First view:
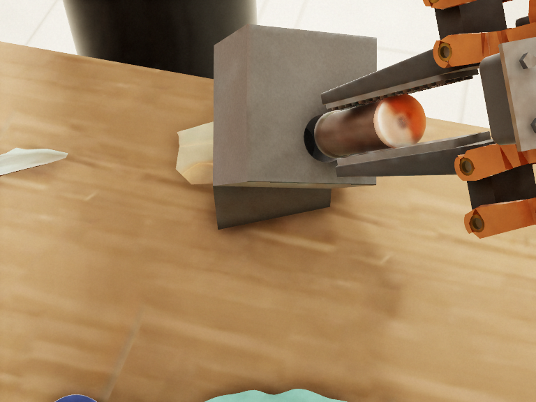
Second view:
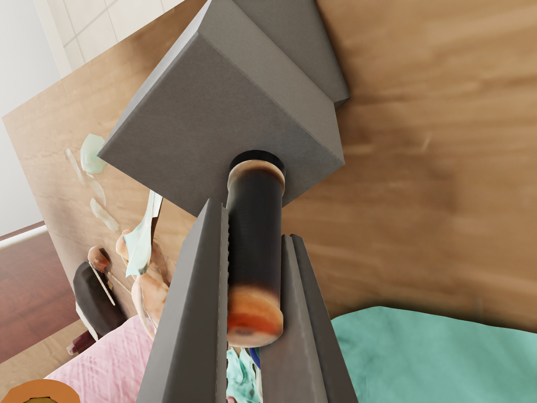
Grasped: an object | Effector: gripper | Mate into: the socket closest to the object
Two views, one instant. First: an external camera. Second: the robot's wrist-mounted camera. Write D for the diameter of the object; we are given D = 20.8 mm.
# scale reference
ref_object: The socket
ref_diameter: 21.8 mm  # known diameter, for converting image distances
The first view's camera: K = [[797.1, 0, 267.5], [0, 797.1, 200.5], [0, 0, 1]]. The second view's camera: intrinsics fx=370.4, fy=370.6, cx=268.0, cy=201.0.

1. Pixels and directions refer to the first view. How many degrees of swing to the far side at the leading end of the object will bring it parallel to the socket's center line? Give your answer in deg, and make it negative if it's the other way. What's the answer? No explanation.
-1
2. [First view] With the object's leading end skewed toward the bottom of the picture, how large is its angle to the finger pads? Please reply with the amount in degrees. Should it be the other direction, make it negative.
0
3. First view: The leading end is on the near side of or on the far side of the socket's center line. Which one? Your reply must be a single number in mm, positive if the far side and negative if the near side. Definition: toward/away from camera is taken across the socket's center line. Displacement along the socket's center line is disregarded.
1
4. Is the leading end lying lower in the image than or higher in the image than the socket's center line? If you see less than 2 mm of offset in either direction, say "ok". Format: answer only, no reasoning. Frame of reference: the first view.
ok
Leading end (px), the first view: x=334, y=134
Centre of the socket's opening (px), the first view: x=325, y=138
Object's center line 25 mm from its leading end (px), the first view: x=361, y=129
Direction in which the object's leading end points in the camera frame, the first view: [-0.36, 0.01, 0.93]
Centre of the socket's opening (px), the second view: x=257, y=173
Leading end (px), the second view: x=256, y=180
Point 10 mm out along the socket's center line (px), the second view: x=255, y=190
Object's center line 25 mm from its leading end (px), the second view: x=251, y=232
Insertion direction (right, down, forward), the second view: [0.03, -0.69, 0.72]
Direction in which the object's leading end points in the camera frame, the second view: [0.04, -0.70, 0.71]
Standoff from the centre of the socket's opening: 6 mm
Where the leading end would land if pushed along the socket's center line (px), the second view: x=257, y=170
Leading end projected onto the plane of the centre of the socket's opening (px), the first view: x=328, y=136
